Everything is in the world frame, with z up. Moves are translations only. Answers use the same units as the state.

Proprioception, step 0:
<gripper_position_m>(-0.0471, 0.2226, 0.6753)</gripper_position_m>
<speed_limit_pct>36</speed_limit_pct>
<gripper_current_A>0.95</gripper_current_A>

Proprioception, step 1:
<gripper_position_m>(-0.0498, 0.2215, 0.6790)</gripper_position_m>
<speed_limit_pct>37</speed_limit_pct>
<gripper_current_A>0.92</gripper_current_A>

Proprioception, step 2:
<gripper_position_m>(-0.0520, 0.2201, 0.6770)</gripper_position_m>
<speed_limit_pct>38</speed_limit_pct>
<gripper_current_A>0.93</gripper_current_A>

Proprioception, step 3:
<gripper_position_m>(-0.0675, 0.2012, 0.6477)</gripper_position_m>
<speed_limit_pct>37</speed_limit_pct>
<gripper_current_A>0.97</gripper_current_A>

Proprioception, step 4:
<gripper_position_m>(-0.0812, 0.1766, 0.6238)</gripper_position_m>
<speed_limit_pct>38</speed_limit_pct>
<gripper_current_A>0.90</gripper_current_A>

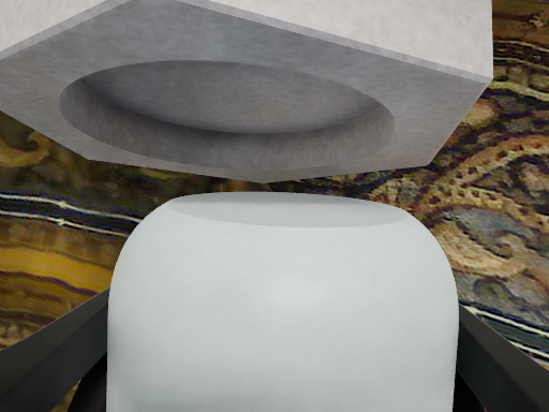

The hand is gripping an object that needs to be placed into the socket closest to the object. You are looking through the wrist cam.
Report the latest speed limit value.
38%
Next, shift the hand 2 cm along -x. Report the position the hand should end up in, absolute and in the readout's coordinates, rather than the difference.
(-0.1012, 0.1766, 0.6238)
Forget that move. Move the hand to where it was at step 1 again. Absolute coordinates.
(-0.0498, 0.2215, 0.6790)
